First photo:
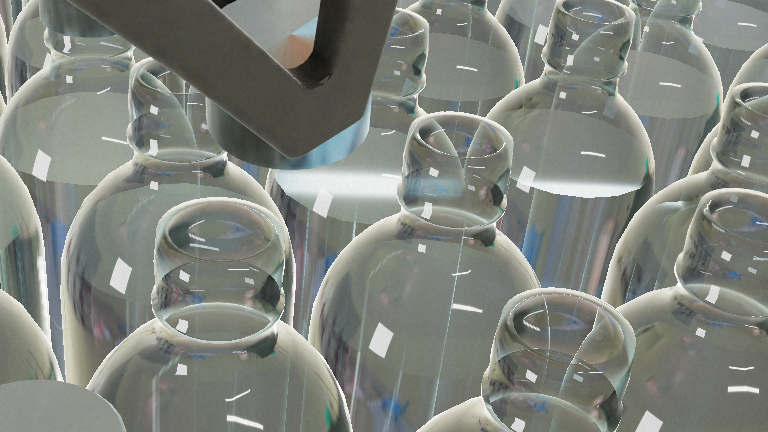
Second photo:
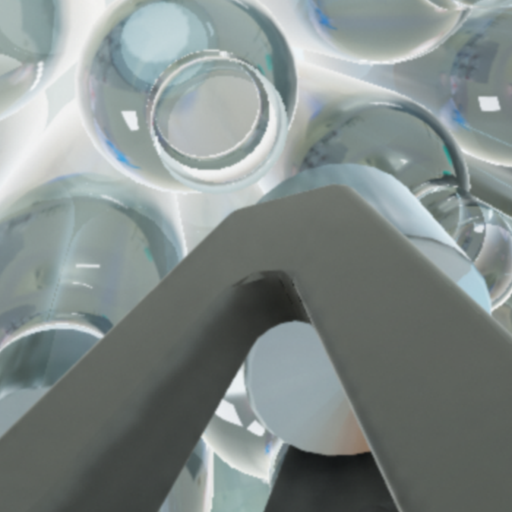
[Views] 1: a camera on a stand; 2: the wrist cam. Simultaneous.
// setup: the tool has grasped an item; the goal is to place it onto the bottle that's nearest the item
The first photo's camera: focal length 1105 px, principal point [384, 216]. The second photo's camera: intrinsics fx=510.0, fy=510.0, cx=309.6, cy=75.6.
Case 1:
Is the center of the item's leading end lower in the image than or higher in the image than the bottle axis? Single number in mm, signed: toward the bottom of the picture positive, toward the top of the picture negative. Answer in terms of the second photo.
11.4

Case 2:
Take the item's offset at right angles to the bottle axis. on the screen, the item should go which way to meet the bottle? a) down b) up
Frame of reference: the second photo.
b

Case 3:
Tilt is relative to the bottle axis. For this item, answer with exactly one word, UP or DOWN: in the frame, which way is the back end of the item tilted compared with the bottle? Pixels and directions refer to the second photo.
DOWN
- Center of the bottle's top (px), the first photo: [220, 230]
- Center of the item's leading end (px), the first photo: [288, 118]
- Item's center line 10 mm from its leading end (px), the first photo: [289, 70]
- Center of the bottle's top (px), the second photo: [223, 130]
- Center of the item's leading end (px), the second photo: [330, 257]
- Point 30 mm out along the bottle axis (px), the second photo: [260, 183]
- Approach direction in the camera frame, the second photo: [-0.32, -0.13, 0.94]
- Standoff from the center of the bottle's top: 30.3 mm
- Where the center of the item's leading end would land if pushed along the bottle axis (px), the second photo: [275, 184]
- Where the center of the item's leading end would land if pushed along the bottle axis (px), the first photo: [279, 262]
